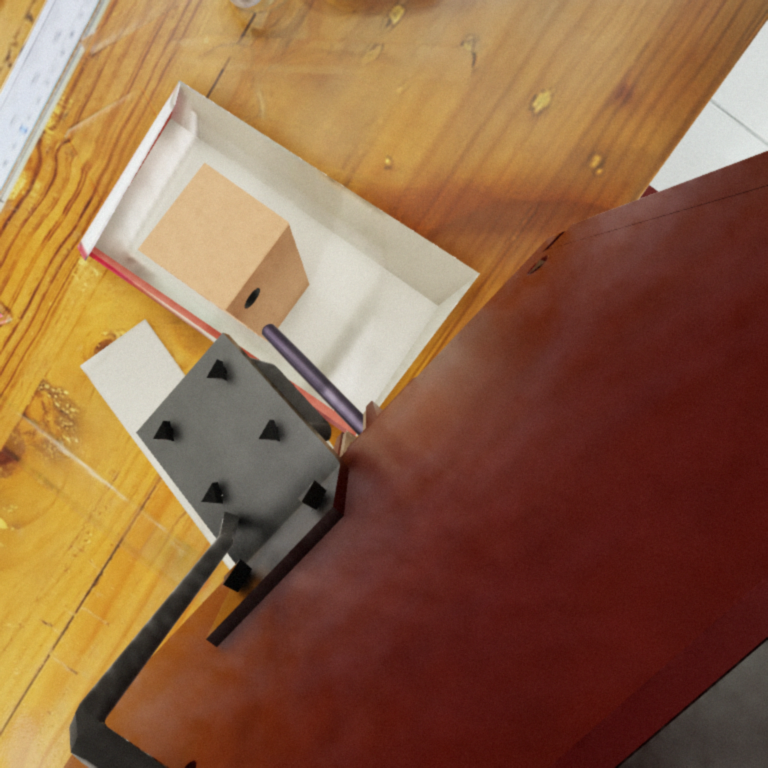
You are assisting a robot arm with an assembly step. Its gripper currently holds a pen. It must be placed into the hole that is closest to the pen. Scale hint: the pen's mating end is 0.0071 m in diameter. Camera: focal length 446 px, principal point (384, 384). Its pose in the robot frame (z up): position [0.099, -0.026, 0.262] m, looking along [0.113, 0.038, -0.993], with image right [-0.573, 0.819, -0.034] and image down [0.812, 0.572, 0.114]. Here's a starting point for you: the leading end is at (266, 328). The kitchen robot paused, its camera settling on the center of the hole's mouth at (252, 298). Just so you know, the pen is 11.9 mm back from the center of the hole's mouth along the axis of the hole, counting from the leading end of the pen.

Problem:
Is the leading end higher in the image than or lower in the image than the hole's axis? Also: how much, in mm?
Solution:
Lower, 7 mm
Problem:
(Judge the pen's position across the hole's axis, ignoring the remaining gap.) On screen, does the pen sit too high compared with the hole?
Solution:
No
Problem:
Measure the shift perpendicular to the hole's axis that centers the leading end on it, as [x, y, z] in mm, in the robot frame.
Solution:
[-6.8, 0.0, -0.9]
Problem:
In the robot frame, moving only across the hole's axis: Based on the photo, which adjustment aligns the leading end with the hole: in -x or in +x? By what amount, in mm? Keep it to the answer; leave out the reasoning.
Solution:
-x, 7 mm
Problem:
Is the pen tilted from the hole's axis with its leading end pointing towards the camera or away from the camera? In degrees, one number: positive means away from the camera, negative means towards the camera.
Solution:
+14
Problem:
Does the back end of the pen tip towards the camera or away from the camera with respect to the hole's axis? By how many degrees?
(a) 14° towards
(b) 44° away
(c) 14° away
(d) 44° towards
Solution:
a
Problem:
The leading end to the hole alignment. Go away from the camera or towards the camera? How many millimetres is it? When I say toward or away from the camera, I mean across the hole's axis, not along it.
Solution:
0 mm
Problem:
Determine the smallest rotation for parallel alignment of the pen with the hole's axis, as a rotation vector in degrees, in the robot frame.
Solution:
[-15, 0, 8]
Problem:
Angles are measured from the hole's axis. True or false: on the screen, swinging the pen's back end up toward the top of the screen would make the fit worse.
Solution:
False
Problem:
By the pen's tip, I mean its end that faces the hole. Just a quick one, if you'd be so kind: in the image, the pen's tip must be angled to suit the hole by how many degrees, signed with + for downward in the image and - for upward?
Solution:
+10°
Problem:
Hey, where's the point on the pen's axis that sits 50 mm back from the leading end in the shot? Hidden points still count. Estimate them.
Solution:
(348, 412)
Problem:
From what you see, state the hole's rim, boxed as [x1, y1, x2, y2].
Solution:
[245, 289, 259, 307]
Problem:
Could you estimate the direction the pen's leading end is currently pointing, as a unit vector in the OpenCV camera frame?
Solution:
[-0.70, -0.69, 0.21]
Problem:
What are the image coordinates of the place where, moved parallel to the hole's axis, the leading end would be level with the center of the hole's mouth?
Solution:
(242, 311)
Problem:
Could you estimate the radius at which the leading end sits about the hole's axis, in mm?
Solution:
7 mm
